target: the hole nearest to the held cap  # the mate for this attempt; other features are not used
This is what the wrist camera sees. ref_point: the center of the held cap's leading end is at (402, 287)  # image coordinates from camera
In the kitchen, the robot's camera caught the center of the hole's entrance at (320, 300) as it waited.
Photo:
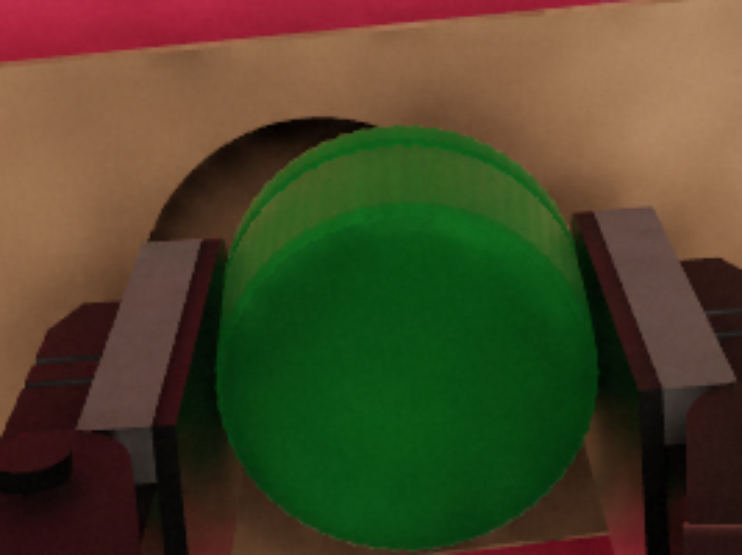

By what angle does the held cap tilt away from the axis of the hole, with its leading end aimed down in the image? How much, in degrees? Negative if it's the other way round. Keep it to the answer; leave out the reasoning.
-18
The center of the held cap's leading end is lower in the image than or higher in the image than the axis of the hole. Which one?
Higher
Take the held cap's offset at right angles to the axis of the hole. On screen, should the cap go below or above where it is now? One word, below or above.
below
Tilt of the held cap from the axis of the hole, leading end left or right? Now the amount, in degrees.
Right, 2°
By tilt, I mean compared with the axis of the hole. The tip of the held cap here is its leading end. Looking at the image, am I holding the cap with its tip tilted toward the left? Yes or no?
No
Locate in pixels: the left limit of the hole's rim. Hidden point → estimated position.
(136, 302)
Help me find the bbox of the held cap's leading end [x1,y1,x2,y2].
[224, 121, 579, 445]
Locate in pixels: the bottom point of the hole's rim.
(319, 486)
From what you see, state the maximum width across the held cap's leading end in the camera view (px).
356 px
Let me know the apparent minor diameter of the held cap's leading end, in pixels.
322 px
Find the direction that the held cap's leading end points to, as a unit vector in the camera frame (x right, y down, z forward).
[-0.02, -0.25, 0.97]
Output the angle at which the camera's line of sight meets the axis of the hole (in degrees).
9°
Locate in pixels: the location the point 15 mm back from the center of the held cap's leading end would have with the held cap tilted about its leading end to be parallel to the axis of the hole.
(415, 315)
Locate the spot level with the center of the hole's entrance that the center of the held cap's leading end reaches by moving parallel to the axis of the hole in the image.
(397, 276)
